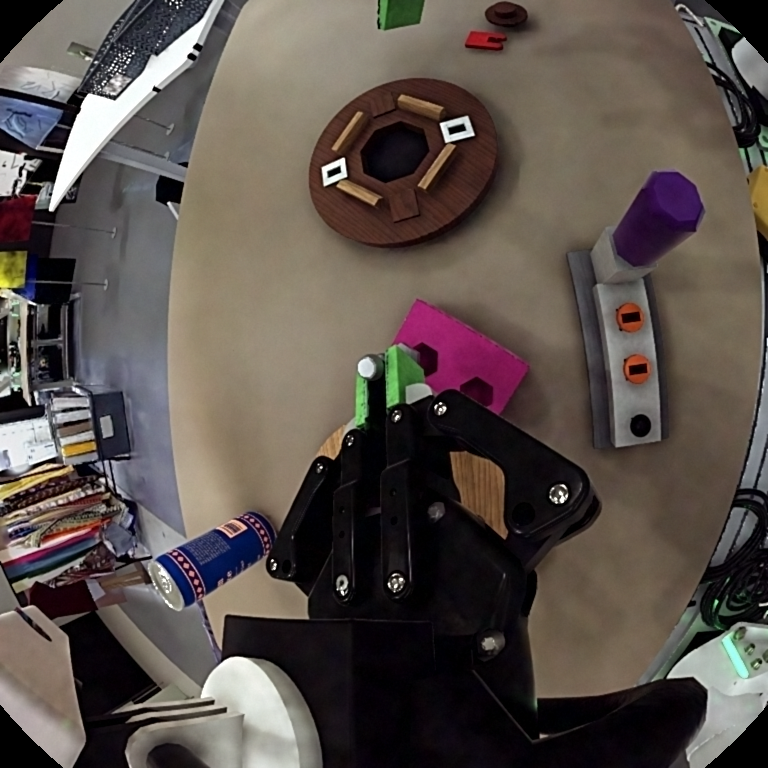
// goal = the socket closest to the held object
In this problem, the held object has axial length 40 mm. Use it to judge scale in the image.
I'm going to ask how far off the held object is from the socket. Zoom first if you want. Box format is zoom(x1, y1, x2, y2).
zoom(340, 290, 450, 400)
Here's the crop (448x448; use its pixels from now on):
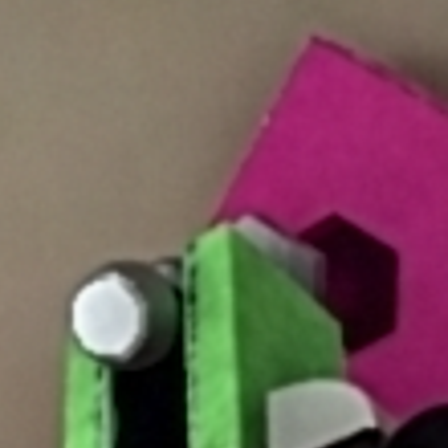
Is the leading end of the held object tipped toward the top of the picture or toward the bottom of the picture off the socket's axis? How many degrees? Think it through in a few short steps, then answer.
Leading end at [263, 296]
30 mm back along its center line: [152, 311]
If it were straight, that would be at [167, 308]
The difference has a component of 1.1 px toward the bottom of the picture
At about 8.99 px/mm, that's 1.1 / 8.99 = 0.1 mm
Its back end leans asin(0.1 / 30) = 0° that way
So: 0°
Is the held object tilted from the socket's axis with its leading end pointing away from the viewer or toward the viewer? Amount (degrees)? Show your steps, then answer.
If it were straight, the held object would be seen about 21° from end-on
It's seen about 25° from end-on
Its back end leans 25 - 21 = 4° away from the viewer, so its leading end points toward the viewer
So: toward, 4°
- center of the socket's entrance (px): [333, 289]
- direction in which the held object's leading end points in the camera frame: [0.46, -0.11, 0.88]
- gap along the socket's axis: 29.7 mm
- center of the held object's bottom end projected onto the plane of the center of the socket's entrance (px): [333, 287]
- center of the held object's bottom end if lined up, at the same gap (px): [263, 297]
